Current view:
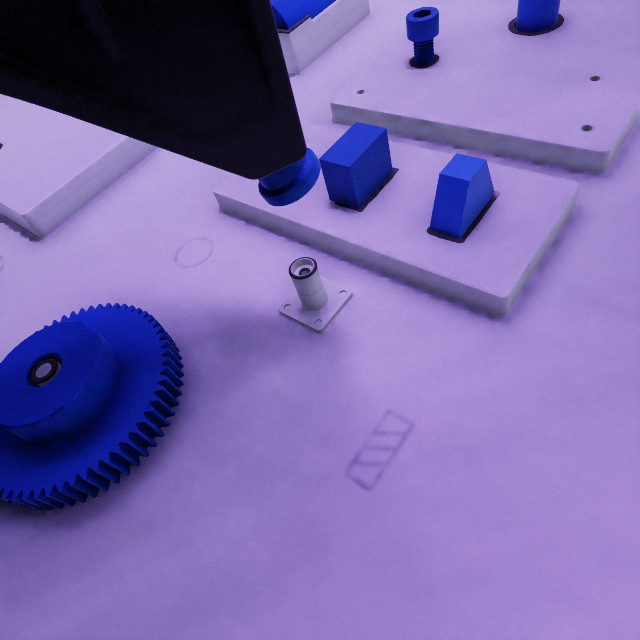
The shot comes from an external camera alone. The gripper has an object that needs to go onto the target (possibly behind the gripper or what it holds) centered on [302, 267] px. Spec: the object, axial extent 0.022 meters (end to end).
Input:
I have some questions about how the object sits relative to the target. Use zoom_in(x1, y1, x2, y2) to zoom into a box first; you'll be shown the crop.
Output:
zoom_in(220, 150, 430, 360)
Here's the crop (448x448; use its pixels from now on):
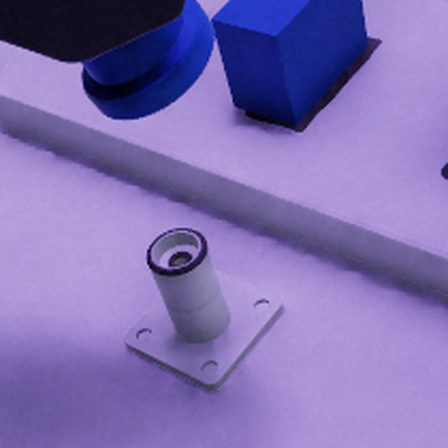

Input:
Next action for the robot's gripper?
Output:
Tilt the object's back end 17° to the right, pivoting on its leading end. Shift the object 5 mm to the left and 6 mm away from the viewer. Then guide it straight on.

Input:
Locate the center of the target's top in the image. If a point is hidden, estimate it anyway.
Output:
(176,249)

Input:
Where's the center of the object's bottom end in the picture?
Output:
(155,67)

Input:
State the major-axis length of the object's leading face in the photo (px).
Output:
142 px

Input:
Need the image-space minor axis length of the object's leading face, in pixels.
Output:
78 px

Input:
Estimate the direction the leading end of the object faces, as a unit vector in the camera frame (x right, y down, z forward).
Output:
[0.49, 0.48, 0.73]

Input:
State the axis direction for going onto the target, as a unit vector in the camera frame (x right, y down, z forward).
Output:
[0.22, 0.59, 0.77]

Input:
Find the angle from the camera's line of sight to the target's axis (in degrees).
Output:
46°

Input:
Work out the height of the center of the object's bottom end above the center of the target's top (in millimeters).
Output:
31 mm
